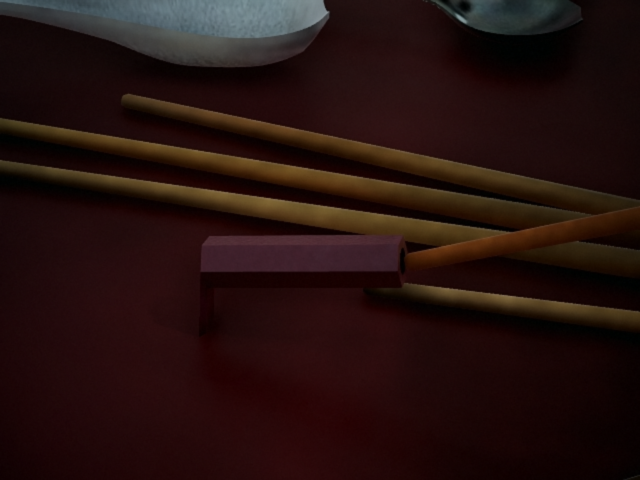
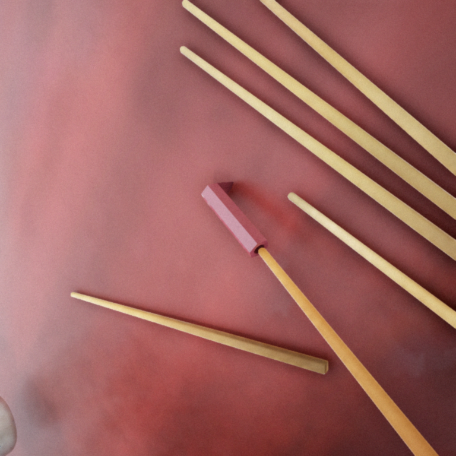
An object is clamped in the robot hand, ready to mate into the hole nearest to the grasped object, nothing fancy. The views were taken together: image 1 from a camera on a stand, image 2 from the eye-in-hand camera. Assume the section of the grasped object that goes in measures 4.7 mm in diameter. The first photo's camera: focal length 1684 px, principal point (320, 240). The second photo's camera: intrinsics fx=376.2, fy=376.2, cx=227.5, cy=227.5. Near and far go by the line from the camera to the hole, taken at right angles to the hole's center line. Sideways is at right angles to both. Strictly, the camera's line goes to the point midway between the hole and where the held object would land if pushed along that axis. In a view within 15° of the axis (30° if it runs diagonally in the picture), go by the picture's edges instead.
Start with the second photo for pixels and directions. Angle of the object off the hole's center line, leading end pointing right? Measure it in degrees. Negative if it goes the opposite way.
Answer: 1.1
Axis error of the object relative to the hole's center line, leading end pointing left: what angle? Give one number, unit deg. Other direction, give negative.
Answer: -1.1
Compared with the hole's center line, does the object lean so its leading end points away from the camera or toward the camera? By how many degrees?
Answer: 10.6° away
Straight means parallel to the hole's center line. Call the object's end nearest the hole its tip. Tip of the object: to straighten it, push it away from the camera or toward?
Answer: Toward
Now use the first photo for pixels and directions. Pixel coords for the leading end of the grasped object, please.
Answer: (405, 263)
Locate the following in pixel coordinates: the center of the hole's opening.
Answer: (402, 261)
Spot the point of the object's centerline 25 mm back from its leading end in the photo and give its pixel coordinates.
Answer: (509, 243)
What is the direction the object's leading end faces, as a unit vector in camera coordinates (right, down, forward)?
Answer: [-0.95, 0.19, 0.26]
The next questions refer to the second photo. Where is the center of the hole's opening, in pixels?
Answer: (259, 249)
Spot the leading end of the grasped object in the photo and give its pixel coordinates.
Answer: (260, 249)
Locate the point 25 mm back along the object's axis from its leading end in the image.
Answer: (288, 283)
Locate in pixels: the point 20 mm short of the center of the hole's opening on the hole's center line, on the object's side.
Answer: (283, 277)
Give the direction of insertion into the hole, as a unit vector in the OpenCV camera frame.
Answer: [-0.54, -0.66, 0.52]
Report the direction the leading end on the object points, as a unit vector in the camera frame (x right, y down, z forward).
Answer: [-0.45, -0.60, 0.66]
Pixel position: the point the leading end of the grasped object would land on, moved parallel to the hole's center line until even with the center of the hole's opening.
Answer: (260, 248)
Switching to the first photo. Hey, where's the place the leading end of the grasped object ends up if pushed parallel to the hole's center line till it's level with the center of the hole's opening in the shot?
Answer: (403, 263)
